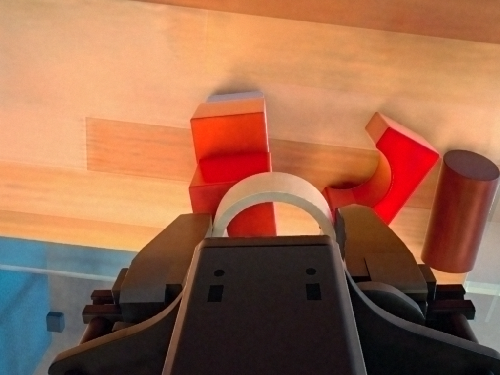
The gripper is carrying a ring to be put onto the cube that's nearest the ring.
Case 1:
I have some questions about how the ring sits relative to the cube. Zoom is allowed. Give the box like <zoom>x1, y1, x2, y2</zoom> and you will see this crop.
<zoom>120, 70, 390, 340</zoom>
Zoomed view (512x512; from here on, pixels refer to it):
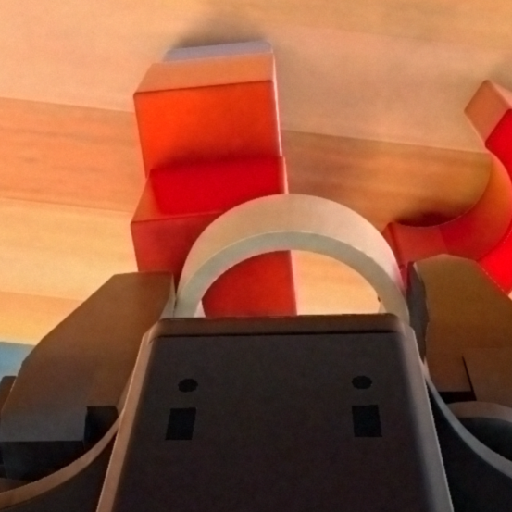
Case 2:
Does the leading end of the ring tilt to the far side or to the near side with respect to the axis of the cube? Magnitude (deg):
near side, 2 degrees
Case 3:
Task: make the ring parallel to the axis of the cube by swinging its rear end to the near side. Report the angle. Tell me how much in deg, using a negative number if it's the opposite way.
2
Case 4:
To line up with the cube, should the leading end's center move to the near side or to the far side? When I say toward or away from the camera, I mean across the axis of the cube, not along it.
far side
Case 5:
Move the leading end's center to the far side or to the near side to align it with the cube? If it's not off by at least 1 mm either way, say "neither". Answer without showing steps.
far side
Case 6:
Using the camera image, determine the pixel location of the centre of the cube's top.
(216, 286)
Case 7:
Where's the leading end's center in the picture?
(290, 294)
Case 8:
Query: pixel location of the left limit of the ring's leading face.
(180, 286)
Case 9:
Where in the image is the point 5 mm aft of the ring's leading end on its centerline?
(290, 307)
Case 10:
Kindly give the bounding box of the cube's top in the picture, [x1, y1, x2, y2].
[127, 208, 300, 358]
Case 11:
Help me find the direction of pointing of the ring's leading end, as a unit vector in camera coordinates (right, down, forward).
[0.04, -0.43, 0.90]
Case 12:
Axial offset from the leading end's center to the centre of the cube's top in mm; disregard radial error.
3.6 mm
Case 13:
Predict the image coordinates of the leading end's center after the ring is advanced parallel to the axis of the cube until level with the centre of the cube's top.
(290, 285)
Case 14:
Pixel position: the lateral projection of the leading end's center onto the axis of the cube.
(215, 295)
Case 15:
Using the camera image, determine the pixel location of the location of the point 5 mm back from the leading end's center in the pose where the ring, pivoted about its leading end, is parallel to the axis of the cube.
(290, 307)
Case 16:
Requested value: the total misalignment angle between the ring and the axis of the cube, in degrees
2 degrees
